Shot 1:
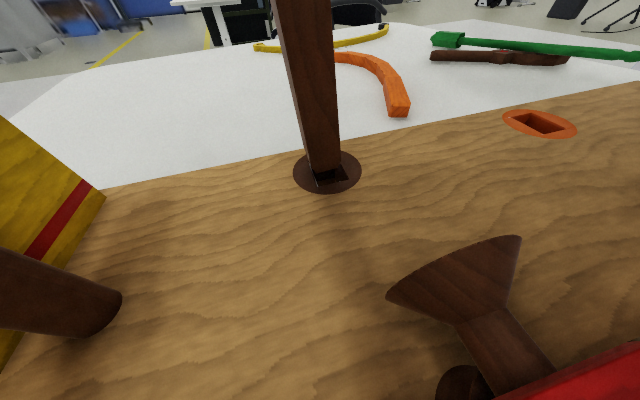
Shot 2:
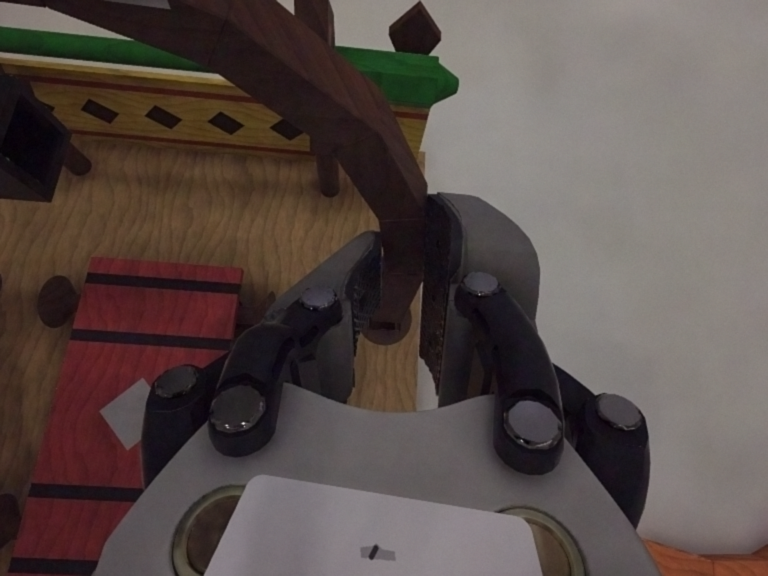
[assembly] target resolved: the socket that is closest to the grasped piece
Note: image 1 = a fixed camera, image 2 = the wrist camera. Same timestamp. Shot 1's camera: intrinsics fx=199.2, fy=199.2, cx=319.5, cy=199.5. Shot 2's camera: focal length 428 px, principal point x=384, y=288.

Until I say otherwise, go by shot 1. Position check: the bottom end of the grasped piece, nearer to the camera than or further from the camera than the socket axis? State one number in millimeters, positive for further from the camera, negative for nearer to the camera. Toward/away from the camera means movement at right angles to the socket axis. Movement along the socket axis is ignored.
0.2
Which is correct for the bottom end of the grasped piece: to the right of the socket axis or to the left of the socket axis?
left
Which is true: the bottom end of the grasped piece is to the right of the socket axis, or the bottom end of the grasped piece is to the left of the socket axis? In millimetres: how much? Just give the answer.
left, 1.5 mm
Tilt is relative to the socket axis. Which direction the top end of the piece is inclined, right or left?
It is inclined to the left.
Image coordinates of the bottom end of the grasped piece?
x=322, y=161
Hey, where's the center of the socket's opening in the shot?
x=326, y=169
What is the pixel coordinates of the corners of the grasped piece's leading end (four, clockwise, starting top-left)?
x=307, y=154, x=329, y=148, x=339, y=168, x=314, y=175
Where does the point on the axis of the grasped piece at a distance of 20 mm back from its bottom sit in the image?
x=314, y=111
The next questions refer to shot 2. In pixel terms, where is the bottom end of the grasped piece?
x=386, y=313
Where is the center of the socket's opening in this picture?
x=384, y=317
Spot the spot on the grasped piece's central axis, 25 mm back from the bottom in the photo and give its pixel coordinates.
x=392, y=297
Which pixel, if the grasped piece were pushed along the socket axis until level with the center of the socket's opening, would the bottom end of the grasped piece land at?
x=385, y=315
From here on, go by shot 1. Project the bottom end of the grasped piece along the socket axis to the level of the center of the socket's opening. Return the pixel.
x=323, y=169
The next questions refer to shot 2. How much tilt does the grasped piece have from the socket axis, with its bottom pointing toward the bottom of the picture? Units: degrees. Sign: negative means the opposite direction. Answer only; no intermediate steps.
4
